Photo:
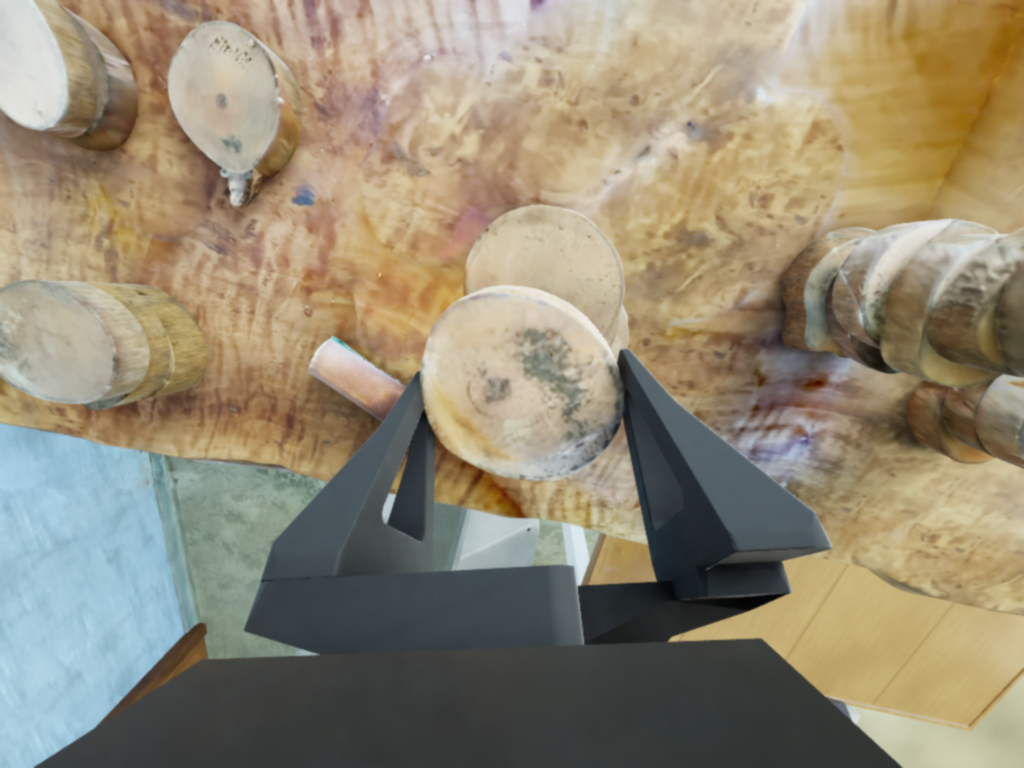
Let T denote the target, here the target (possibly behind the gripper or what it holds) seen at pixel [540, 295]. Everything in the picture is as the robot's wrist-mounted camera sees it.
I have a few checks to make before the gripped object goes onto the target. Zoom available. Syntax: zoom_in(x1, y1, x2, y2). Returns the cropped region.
zoom_in(320, 150, 850, 680)
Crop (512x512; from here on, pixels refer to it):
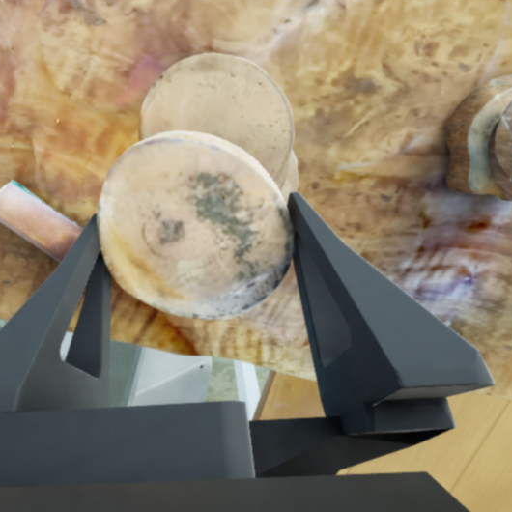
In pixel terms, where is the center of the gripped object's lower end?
[199, 216]
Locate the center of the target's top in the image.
[213, 140]
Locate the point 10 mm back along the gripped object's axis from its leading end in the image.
[199, 224]
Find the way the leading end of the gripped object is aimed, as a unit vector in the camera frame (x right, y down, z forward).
[0.03, -0.35, 0.94]
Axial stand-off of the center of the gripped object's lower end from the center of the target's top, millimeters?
Hard to tell when looking along the axis: probably 3 to 21 mm. A side view would settle it.
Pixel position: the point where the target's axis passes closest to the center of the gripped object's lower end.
[214, 142]
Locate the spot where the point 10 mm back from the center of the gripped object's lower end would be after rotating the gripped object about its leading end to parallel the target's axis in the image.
[199, 223]
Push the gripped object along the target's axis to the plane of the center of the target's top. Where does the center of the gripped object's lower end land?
[199, 206]
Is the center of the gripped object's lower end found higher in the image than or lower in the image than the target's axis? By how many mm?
31.5 mm lower
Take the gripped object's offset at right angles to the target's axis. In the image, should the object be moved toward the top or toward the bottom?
Top
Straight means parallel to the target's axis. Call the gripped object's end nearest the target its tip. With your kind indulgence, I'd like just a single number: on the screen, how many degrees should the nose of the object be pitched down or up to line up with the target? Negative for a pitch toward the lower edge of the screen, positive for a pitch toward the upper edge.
-3°
